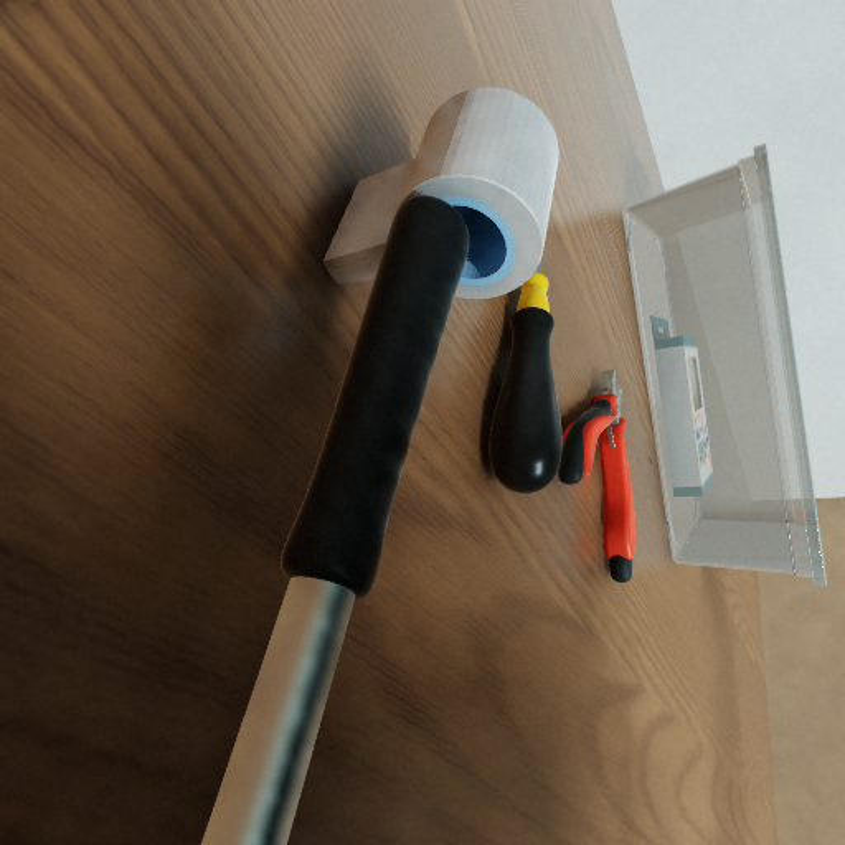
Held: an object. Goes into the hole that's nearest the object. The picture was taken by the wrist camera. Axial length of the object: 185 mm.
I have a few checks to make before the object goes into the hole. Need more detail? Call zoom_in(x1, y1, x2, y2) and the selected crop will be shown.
zoom_in(190, 70, 570, 450)
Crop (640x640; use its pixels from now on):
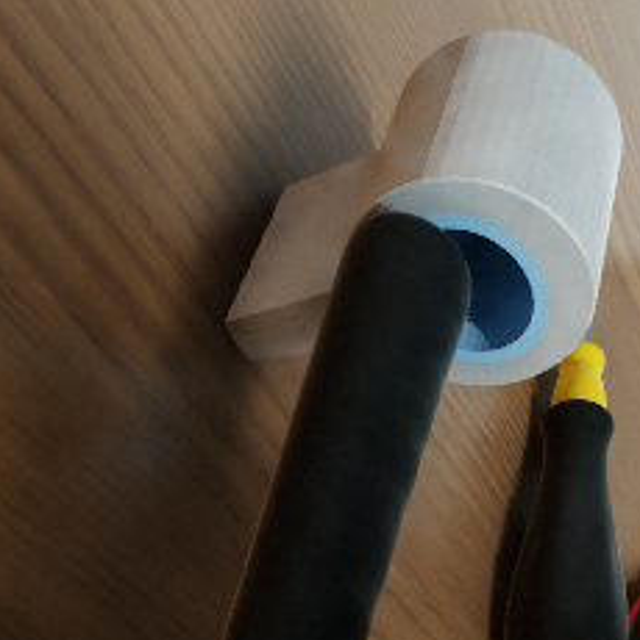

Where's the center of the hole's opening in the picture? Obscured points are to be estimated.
(464, 293)

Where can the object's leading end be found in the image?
(414, 257)

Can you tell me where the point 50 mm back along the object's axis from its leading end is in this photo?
(319, 564)

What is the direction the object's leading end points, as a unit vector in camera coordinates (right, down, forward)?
[0.22, -0.84, 0.50]

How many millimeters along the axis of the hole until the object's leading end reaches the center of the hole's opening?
0.5 mm

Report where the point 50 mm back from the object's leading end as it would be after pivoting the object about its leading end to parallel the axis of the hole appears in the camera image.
(317, 558)

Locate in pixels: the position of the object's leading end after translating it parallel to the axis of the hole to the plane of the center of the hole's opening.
(414, 255)

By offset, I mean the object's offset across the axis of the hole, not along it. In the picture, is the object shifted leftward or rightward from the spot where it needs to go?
It's shifted leftward.

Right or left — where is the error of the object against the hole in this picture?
Left

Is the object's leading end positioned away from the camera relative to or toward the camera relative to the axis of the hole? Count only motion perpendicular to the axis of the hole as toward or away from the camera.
Toward

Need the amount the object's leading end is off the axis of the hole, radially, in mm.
8.9 mm
